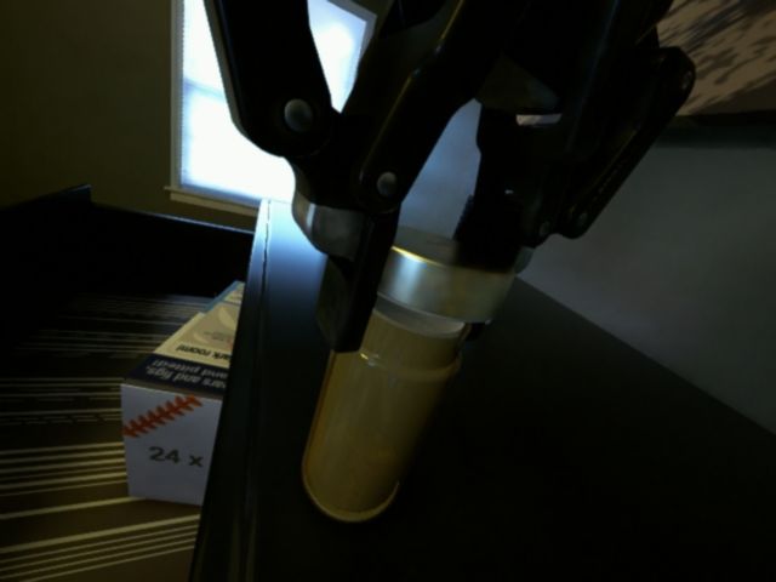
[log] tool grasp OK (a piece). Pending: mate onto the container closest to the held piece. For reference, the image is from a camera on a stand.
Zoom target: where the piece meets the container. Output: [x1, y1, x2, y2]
[300, 230, 560, 490]
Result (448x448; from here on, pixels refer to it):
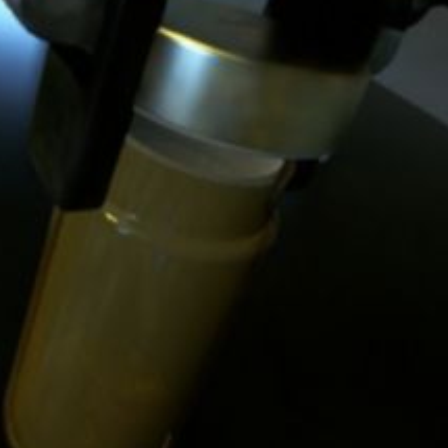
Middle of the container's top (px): (177,173)
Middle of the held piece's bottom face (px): (215,95)
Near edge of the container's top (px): (154,233)
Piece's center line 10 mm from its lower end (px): (233,42)
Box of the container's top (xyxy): [74, 121, 278, 247]
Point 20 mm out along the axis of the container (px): (211,83)
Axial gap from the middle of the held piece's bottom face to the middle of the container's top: 19 mm
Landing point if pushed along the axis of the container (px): (182,184)
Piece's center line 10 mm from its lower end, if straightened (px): (235,43)
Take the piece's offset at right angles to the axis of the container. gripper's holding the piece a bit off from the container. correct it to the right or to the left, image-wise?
to the left
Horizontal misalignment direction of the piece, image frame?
right
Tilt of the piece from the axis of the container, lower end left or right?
Right
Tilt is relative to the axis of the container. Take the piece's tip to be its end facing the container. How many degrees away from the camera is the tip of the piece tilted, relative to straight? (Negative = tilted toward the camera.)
-2°
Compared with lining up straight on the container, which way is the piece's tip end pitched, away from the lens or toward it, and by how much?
Toward the lens, 2°
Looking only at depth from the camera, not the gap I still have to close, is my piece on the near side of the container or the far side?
It's on the near side.
